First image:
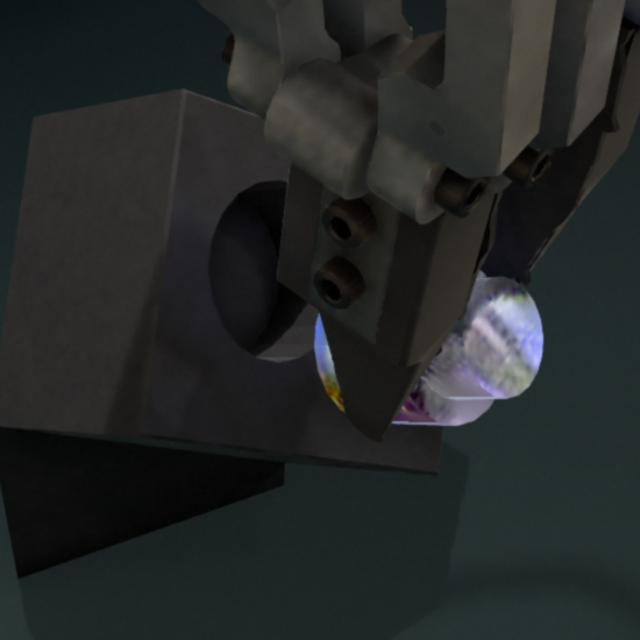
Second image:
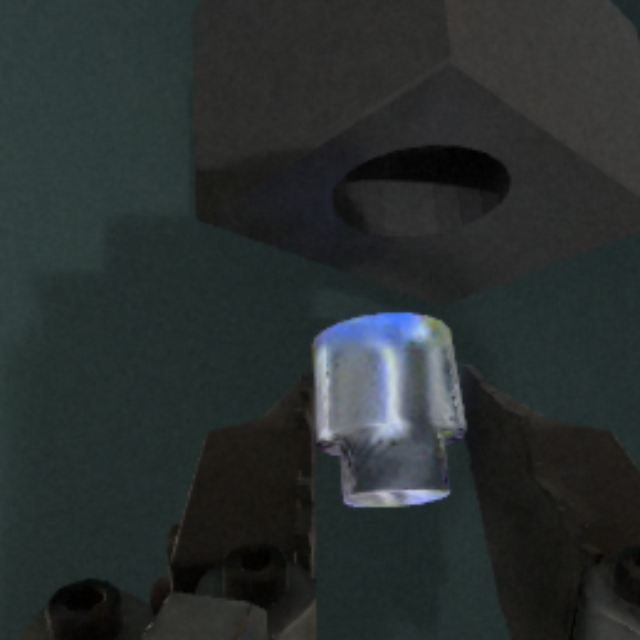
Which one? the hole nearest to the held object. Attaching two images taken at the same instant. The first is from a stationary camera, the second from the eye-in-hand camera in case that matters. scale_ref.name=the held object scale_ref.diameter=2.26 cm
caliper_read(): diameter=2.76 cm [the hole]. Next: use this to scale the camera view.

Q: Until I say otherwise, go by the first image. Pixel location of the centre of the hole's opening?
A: (279,271)

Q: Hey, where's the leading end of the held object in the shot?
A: (366,346)

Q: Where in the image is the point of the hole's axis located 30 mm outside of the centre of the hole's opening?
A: (424,264)

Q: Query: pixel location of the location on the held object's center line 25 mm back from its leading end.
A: (498,337)

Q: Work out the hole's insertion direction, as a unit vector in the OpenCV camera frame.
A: [-0.73, 0.02, 0.69]

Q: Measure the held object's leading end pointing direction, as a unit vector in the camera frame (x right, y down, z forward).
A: [-0.71, 0.06, 0.70]

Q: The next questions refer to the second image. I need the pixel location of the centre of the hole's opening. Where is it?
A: (420,195)

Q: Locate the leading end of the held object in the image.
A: (380,335)

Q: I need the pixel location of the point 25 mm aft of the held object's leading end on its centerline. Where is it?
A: (396,490)

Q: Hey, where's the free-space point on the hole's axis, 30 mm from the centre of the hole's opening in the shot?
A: (440,380)

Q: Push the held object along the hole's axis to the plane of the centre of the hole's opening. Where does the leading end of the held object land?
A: (371,225)

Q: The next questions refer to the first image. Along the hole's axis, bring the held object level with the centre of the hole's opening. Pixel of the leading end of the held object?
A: (276,345)

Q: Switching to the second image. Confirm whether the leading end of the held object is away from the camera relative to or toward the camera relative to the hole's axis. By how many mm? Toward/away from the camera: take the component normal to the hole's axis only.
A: away, 7.9 mm

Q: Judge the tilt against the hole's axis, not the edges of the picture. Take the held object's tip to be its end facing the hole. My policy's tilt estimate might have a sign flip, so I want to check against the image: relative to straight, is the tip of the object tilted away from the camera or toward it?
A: The tip is tilted away from the camera.

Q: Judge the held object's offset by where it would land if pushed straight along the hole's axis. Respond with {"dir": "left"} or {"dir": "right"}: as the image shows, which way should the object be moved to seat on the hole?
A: {"dir": "right"}

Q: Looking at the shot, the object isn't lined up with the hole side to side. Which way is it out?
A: Left

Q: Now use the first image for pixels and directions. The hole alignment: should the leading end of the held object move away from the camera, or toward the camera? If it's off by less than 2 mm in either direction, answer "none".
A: none
